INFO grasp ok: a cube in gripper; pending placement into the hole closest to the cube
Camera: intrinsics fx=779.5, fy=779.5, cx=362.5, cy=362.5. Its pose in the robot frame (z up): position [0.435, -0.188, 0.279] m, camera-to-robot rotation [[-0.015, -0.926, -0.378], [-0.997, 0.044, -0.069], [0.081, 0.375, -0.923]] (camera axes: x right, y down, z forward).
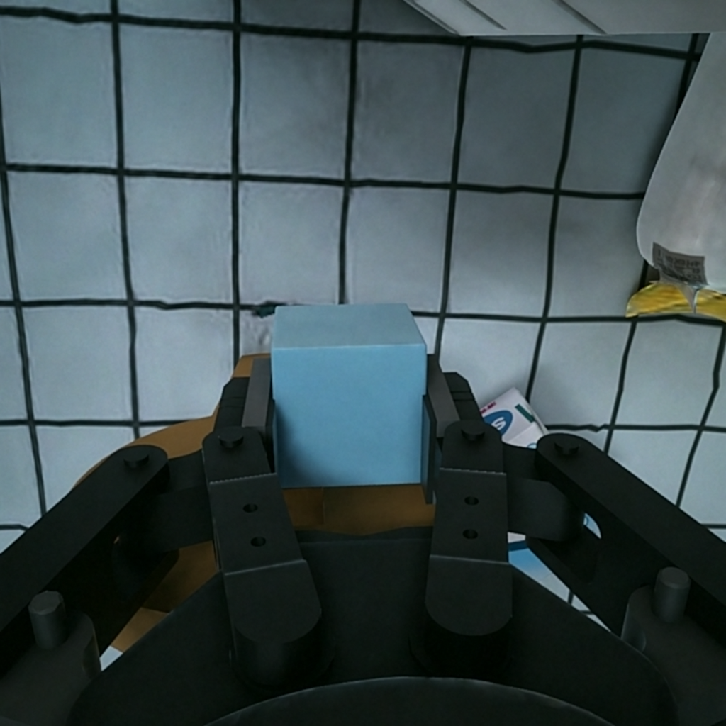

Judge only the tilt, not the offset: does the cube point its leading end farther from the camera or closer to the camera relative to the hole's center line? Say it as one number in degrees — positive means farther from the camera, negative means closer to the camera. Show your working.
If it were straight, the cube would be seen about 61° from end-on
It's seen about 64° from end-on
Its tail end leans 64 - 61 = 3° farther from the camera, so its leading end points closer to the camera
=> -3
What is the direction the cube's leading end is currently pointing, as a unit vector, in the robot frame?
[-1.00, 0.01, 0.04]
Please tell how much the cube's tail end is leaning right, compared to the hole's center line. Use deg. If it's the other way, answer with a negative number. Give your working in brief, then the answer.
Leading end at (346, 453)
30 mm back along its center line: (345, 343)
If it were straight, that would be at (344, 345)
The difference has a component of 1.9 px right
At about 4.05 px/mm, that's 1.9 / 4.05 = 0.5 mm
Its tail end leans asin(0.5 / 30) = 1° that way, so its leading end points left
=> 1
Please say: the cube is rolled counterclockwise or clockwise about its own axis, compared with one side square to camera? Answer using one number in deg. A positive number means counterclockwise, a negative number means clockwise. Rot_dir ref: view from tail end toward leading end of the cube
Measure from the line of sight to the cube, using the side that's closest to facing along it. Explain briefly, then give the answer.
Across its leading end, its midline runs from (279, 455) to (413, 450)
Square to the camera, that would run from (279, 454) to (414, 452)
So it's rolled about 3° counterclockwise
=> 3
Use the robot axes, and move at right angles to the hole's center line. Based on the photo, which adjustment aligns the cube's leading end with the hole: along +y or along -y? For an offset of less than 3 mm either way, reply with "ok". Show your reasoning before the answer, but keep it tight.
Move right ≈ -24.6 mm, along [0.00, -1.00, -0.02]
Move farther from the camera ≈ 1.8 mm, along [0.00, 0.02, -1.00]
y: -24.6 × -1.0 + 1.8 × 0.02 = 24.6 mm
=> +y
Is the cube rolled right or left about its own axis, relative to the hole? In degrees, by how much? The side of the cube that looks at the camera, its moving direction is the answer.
0°
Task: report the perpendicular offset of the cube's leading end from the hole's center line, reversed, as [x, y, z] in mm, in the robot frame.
[0.0, 24.7, -1.3]
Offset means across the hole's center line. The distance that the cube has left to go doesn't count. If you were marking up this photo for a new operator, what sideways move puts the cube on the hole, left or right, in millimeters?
Left, 24.6 mm
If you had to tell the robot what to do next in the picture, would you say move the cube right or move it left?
I'd say move it left.
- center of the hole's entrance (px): (254, 488)
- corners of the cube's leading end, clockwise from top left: (280, 427), (405, 422), (424, 483), (277, 489)
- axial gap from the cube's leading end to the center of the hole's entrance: 9.8 mm
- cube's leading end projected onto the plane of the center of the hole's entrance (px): (347, 485)
